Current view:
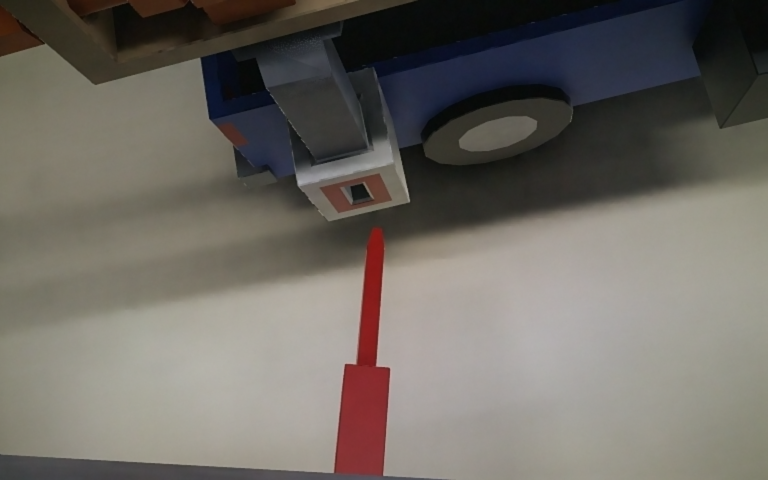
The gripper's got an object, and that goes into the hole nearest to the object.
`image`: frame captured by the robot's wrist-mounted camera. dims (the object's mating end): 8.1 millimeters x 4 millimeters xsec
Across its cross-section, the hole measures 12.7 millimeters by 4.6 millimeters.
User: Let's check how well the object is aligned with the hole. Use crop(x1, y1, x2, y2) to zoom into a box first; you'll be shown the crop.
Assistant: crop(220, 130, 470, 380)
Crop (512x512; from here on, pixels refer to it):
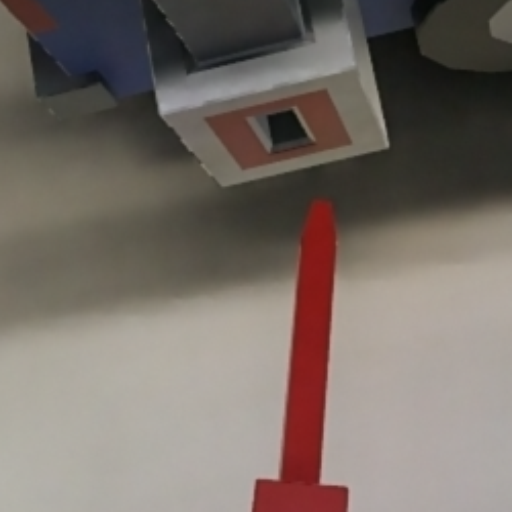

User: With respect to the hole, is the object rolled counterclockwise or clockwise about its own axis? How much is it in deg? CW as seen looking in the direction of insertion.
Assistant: clockwise, 14°

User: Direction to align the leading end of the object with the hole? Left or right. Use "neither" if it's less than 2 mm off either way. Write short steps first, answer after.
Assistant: Leading end at (320, 212), hole at (281, 130)
Gap along the axis ≈ 10.5 mm
Pushed straight in, it lands at (303, 126)
Its miss has a component of 22.5 px right
Scale that way ≈ 8.63 px/mm
Offset = 22.5 / 8.63 = 2.6 mm
=> left

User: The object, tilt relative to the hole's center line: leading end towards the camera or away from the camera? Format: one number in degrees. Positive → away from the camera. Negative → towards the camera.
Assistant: 14

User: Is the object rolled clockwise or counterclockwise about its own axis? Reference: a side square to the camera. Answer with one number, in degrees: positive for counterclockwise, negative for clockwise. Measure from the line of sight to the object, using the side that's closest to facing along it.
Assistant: -2

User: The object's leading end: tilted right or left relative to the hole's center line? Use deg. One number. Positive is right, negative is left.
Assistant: 14
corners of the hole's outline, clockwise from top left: (249, 118), (292, 108), (311, 142), (270, 151)
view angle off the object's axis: 61°
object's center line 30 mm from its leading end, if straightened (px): (371, 471)
